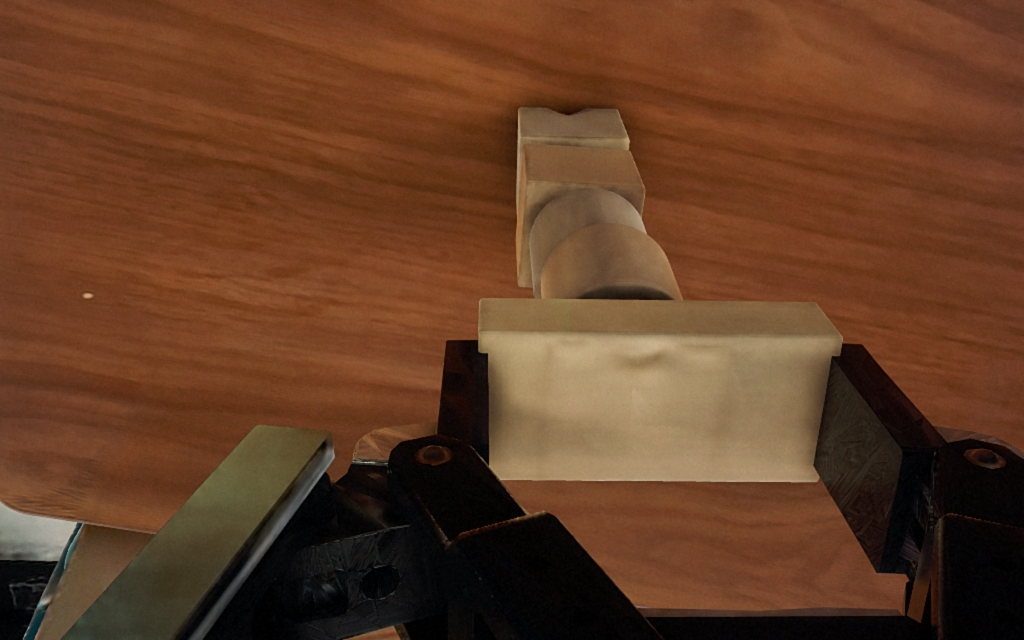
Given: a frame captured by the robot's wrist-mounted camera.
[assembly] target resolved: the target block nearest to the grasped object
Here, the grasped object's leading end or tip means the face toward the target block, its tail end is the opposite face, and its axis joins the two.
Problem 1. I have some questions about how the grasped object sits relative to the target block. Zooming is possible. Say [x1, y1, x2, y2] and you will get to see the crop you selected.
[400, 40, 900, 540]
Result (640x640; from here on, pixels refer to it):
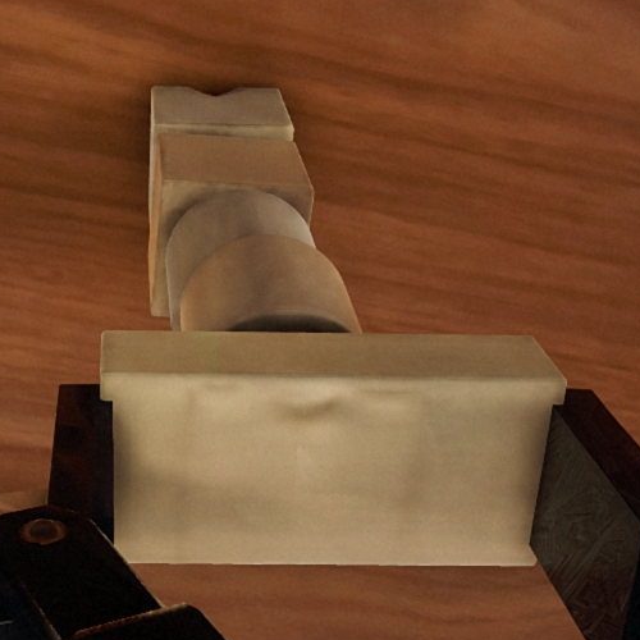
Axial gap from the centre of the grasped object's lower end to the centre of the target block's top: 8.3 mm
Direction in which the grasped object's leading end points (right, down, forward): [-0.02, -0.40, 0.92]
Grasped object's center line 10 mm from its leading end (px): (321, 455)
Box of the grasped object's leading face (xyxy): [100, 328, 533, 511]
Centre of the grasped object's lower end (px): (310, 423)

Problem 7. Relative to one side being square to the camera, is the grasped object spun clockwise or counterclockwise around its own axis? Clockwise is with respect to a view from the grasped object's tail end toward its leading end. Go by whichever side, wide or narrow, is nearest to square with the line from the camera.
Clockwise

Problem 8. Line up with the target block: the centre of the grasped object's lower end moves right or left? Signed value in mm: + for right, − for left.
-3.0

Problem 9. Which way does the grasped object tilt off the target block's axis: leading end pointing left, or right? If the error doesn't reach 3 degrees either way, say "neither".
neither
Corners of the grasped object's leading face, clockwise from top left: (101, 328), (533, 333), (505, 511), (100, 507)
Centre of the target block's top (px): (283, 398)

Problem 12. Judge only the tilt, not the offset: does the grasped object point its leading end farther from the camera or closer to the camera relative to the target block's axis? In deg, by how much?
4 degrees farther
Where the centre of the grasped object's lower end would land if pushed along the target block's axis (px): (303, 394)
